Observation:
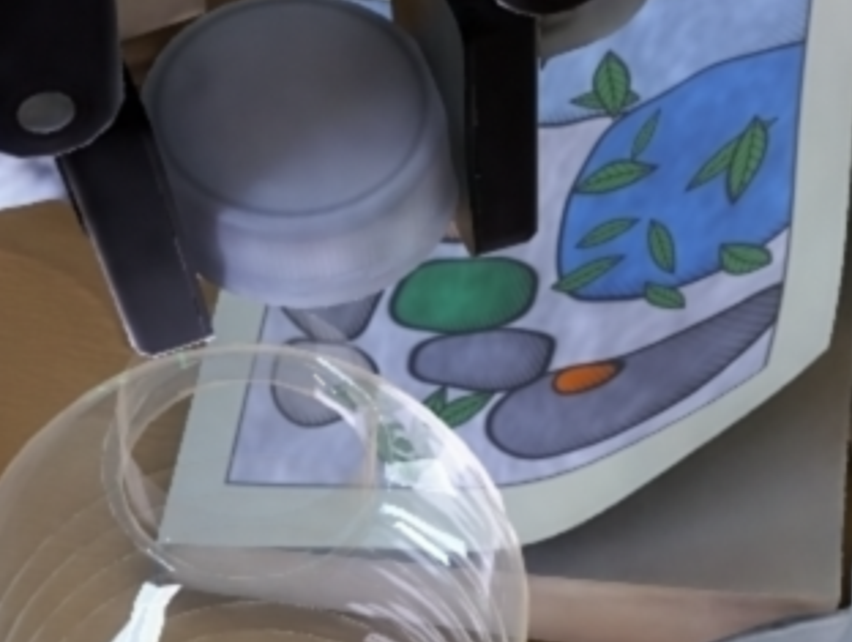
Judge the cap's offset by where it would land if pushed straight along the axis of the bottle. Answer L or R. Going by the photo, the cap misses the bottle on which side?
R

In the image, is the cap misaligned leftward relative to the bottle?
No

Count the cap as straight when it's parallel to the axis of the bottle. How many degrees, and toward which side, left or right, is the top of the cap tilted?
7 degrees, left

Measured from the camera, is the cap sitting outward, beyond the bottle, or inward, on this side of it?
Outward

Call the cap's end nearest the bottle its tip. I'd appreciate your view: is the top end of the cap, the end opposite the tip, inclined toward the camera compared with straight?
Yes

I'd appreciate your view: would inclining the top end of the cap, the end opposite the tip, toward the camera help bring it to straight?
No

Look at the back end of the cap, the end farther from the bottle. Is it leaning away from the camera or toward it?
Toward it
